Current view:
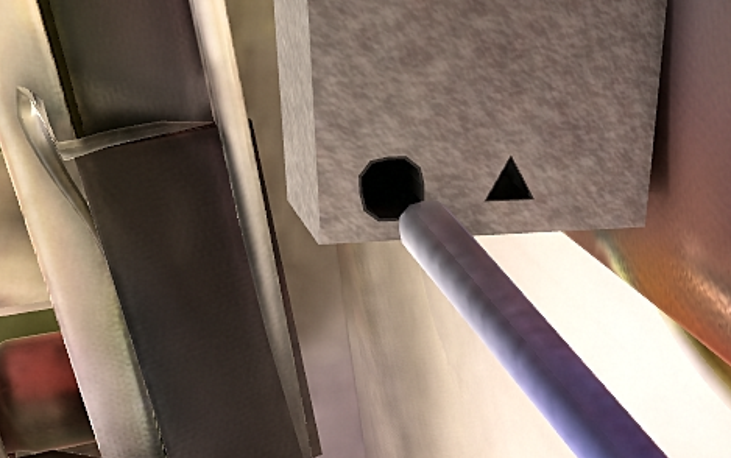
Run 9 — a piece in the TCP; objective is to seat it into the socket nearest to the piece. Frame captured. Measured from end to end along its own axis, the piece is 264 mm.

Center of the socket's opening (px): (392, 189)
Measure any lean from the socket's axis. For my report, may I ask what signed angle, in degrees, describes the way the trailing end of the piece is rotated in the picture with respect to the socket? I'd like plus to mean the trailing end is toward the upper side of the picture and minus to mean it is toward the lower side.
-9°
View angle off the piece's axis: 35°
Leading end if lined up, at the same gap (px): (413, 211)
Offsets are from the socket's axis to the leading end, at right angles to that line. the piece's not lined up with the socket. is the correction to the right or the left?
to the left
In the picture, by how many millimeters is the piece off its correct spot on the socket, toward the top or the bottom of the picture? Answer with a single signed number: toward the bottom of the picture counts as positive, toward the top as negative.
+1.4 mm
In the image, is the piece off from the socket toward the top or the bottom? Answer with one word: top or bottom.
bottom
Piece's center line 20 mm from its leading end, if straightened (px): (471, 274)
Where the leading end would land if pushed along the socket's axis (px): (399, 198)
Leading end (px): (420, 220)
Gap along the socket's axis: 9.6 mm
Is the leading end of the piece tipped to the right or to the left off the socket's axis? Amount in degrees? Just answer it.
Left, 4°
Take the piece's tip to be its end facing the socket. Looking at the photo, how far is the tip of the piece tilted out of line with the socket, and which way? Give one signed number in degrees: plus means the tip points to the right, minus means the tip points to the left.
-4°
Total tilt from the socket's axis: 10°
